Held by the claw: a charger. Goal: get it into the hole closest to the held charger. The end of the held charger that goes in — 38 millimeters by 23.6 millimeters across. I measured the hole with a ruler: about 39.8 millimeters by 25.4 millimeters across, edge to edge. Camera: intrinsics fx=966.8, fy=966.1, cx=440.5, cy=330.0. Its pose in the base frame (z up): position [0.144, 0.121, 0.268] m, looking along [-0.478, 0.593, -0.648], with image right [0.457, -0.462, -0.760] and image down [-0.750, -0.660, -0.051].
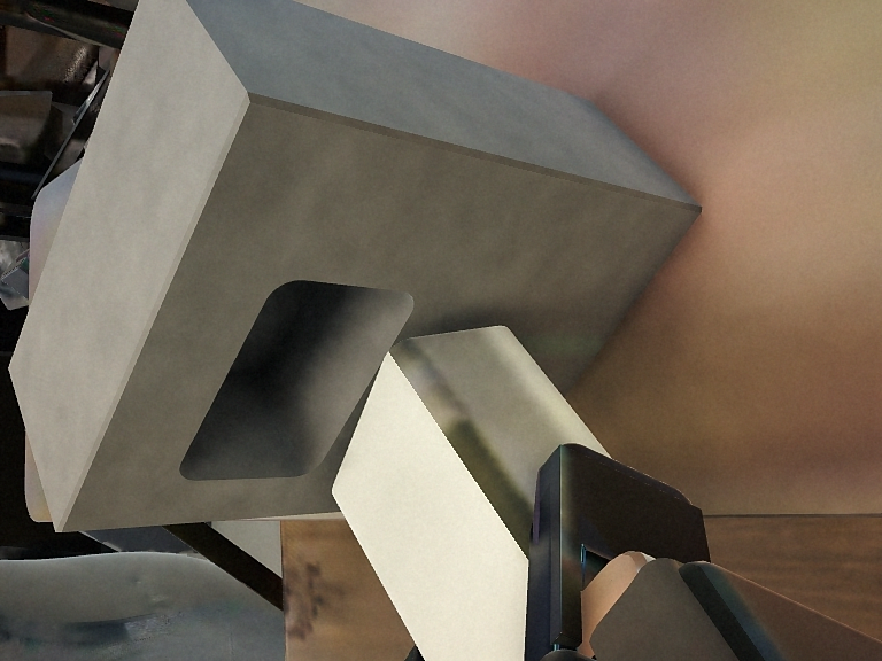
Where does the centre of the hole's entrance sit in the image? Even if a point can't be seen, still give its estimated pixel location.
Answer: (296, 388)
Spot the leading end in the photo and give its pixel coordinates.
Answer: (416, 412)
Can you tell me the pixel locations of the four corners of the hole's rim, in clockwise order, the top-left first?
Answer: (274, 276), (423, 293), (313, 476), (171, 482)
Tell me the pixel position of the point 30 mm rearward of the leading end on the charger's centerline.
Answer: (512, 560)
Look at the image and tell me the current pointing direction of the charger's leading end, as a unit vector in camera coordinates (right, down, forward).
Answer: [-0.48, -0.66, 0.57]
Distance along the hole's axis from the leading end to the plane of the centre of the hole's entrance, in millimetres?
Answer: 3.3 mm
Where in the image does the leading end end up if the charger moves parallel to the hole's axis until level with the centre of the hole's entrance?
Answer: (407, 398)
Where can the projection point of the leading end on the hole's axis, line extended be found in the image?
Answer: (304, 404)
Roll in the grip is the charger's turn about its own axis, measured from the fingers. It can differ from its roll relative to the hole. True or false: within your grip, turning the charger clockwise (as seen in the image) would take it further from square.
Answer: False
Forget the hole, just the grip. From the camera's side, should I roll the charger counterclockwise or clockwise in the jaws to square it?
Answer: clockwise
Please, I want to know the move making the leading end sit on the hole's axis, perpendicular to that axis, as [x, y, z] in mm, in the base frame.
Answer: [2.0, 0.0, 22.3]
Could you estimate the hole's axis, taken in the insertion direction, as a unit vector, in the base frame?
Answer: [0.00, 1.00, 0.00]
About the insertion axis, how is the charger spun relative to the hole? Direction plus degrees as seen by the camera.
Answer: CCW 12°
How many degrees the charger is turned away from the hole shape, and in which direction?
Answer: 12° counterclockwise
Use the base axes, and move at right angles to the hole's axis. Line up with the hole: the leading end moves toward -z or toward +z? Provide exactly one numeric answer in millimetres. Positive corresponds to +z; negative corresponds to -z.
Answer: +22.3
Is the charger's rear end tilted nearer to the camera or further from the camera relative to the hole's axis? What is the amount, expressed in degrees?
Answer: Further, 1 degree
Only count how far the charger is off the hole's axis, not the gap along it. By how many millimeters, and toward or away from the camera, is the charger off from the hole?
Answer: 17.3 mm away from the camera.
